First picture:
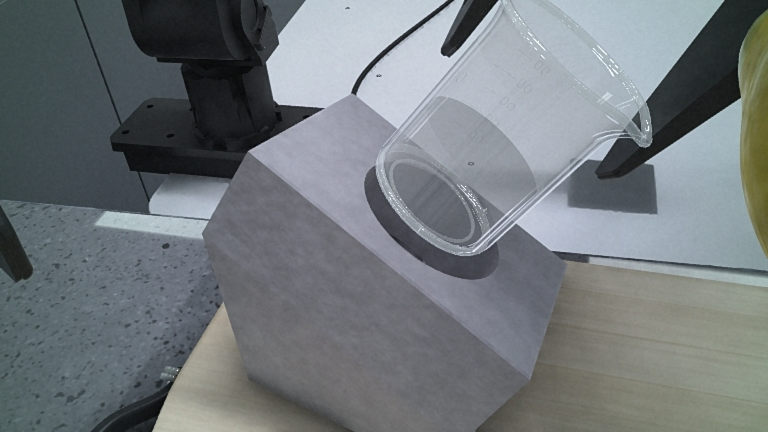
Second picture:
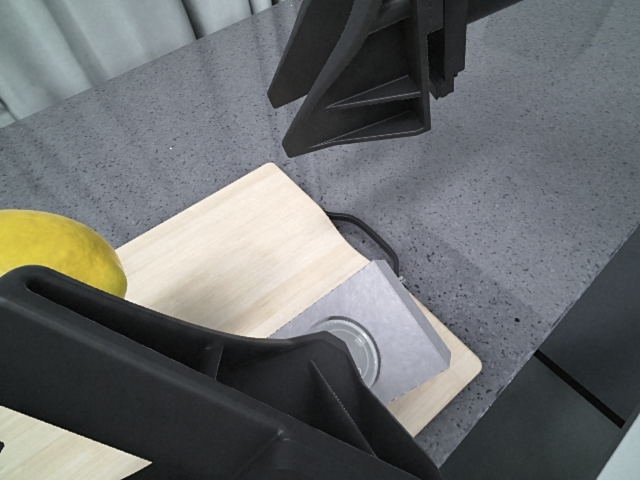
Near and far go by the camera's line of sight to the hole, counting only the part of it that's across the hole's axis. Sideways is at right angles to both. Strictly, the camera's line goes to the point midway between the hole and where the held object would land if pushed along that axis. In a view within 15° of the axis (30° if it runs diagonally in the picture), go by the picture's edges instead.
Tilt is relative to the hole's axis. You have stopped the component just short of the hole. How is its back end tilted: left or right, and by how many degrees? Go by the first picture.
Right, 5.5°
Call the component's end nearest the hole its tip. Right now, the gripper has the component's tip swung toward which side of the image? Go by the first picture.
Left
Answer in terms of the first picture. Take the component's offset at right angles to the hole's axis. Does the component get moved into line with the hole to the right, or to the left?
right
